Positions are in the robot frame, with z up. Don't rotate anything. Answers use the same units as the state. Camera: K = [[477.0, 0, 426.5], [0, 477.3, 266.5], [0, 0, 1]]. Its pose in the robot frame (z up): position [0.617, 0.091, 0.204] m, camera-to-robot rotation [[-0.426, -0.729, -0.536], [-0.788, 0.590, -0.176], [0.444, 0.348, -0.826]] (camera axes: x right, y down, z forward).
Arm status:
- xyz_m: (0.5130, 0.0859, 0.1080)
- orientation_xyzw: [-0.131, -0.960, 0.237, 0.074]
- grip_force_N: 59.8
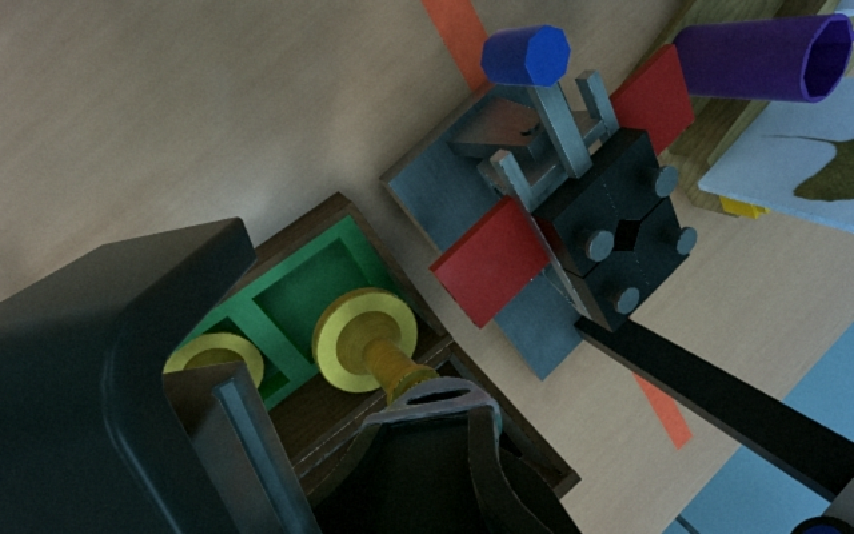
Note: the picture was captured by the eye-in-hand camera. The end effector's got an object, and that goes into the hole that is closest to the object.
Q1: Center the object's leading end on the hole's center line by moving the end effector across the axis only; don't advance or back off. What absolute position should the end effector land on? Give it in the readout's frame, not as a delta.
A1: (0.5162, 0.0909, 0.1080)
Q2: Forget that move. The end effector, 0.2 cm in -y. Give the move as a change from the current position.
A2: (0.0000, -0.0020, 0.0000)
